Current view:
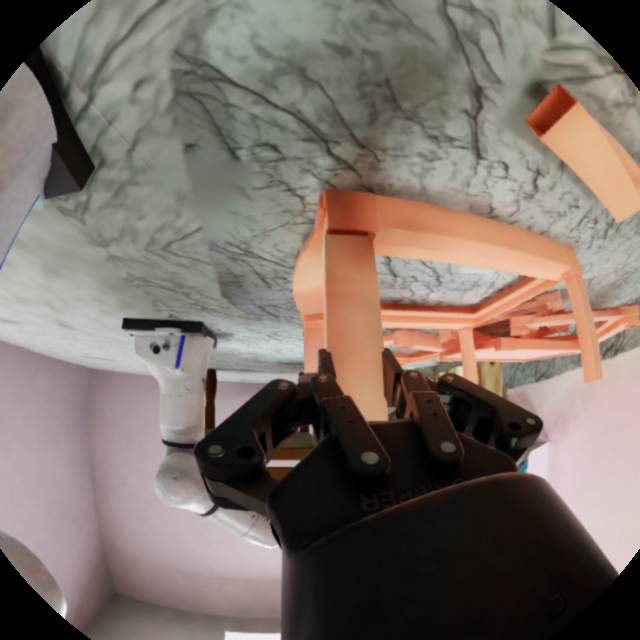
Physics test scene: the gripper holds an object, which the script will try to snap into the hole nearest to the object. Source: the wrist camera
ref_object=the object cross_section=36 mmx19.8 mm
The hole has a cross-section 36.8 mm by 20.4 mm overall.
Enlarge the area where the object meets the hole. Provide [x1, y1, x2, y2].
[230, 190, 470, 430]
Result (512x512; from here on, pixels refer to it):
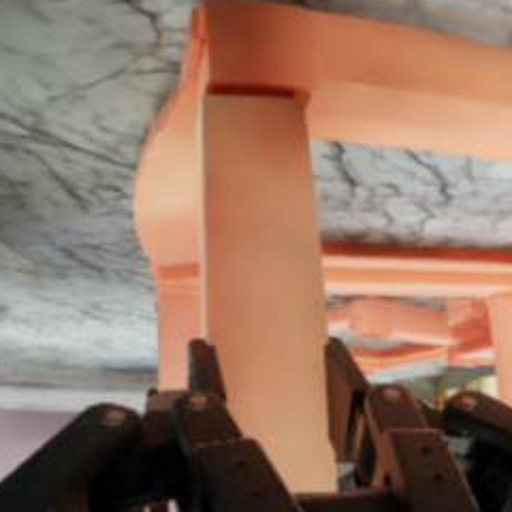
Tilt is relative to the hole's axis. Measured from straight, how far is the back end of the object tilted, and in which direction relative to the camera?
2°, toward the camera
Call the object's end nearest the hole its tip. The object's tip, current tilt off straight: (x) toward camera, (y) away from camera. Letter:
y
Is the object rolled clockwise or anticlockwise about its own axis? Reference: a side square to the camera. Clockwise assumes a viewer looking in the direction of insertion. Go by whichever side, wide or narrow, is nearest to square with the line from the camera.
clockwise
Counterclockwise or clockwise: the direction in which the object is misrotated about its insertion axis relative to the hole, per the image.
counterclockwise
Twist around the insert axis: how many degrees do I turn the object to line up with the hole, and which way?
4°, clockwise
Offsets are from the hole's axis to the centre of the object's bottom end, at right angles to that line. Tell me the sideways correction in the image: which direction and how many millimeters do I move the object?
Right, 3.6 mm
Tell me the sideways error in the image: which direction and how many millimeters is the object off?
Left, 3.6 mm
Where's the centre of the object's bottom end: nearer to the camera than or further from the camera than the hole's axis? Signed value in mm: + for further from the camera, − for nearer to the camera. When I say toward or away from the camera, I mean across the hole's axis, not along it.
-1.7
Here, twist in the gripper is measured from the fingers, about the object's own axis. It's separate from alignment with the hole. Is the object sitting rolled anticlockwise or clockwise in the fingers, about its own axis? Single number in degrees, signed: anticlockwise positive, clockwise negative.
0
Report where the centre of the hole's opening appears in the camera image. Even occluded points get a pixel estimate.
(258, 102)
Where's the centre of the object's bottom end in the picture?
(249, 112)
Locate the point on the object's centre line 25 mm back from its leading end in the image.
(253, 174)
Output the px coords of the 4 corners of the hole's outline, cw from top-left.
(212, 82), (315, 91), (299, 121), (203, 114)
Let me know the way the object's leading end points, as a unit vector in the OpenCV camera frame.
[-0.01, -0.95, 0.32]
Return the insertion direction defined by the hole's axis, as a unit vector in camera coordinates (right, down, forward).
[-0.01, -0.96, 0.29]
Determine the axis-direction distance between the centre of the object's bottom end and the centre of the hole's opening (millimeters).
5.1 mm
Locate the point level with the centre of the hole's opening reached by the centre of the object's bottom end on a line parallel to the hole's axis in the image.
(248, 101)
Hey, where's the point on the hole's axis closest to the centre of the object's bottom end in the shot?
(259, 114)
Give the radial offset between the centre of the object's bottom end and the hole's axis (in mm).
3.9 mm
